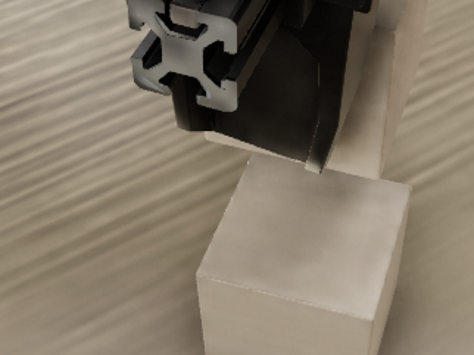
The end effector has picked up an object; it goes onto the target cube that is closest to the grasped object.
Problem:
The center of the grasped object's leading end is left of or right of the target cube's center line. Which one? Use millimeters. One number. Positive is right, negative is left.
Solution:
0.6

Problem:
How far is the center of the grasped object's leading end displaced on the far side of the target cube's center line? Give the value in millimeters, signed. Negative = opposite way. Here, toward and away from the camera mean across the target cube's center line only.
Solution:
17.3

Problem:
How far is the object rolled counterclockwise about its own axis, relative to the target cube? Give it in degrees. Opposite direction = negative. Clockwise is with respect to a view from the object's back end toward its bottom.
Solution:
-1

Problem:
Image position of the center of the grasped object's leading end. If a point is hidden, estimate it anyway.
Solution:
[316, 102]

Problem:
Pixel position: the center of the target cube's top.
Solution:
[308, 227]

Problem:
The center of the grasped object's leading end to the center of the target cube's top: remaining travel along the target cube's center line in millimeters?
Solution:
11.5 mm

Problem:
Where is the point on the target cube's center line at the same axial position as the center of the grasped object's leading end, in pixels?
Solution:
[310, 179]
